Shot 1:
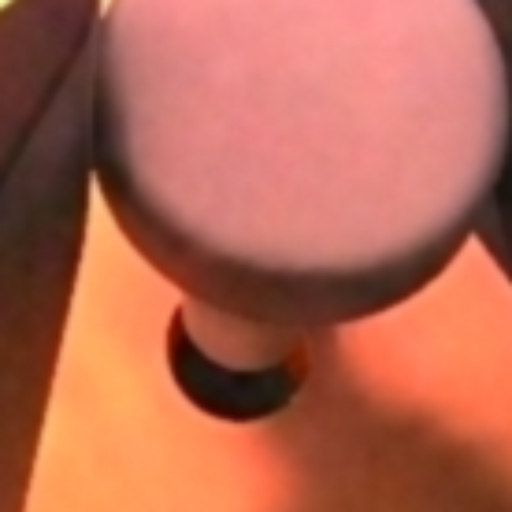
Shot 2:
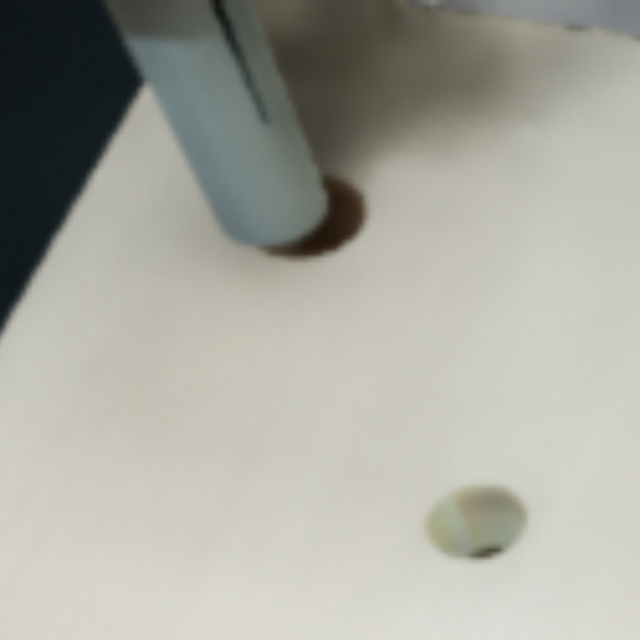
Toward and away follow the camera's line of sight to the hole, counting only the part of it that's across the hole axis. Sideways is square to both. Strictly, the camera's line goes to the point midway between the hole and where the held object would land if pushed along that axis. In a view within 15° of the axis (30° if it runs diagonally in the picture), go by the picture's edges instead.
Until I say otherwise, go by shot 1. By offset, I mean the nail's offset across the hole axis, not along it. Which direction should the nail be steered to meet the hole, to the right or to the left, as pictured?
It should be steered to the left.
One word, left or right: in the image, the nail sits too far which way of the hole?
right
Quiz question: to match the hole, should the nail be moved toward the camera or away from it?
Toward it
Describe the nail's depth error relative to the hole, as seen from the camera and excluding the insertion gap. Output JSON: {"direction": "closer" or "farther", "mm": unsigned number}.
{"direction": "farther", "mm": 3}
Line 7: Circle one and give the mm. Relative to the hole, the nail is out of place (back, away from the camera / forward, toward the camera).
Back, away from the camera, 3 mm
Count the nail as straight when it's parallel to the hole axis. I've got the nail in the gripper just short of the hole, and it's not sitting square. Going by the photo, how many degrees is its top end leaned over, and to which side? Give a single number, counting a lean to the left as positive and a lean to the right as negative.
-4°
